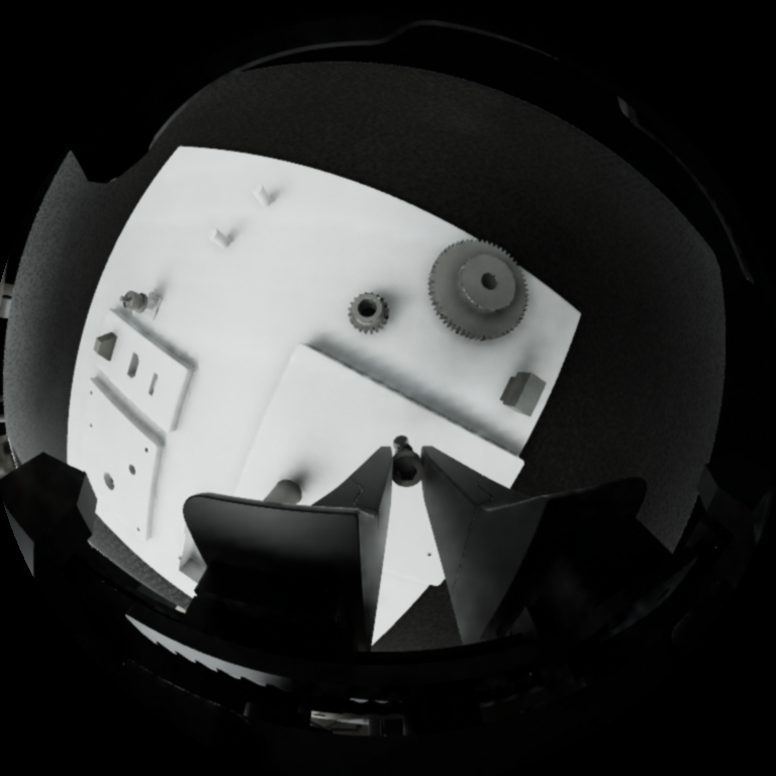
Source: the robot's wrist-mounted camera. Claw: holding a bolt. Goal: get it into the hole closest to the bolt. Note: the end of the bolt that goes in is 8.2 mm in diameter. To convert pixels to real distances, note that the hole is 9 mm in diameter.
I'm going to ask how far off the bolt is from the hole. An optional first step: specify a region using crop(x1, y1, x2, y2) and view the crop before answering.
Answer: crop(350, 400, 460, 510)
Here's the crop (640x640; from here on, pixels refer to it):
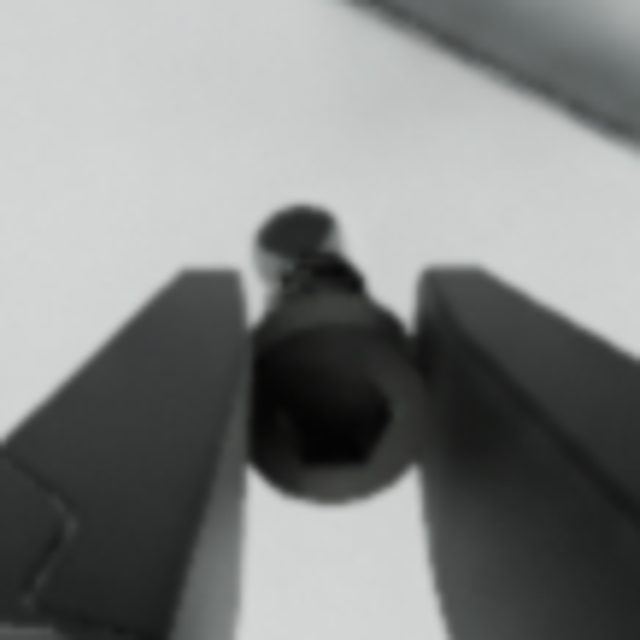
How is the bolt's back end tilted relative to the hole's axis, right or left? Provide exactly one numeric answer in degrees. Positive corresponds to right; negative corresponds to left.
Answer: -2
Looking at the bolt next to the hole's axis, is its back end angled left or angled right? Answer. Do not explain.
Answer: left
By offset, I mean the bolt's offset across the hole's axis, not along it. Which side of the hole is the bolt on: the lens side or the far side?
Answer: the lens side
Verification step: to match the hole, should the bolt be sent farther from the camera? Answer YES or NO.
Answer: YES
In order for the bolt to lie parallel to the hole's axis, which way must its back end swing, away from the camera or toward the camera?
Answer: away
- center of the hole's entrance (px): [302, 252]
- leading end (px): [316, 297]
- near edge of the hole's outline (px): [288, 207]
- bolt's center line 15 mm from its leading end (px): [325, 354]
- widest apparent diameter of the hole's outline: 97 px
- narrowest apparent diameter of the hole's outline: 92 px
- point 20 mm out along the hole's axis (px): [322, 317]
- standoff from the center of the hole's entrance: 20.3 mm
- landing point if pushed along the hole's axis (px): [297, 234]
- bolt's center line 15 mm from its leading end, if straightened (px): [335, 358]
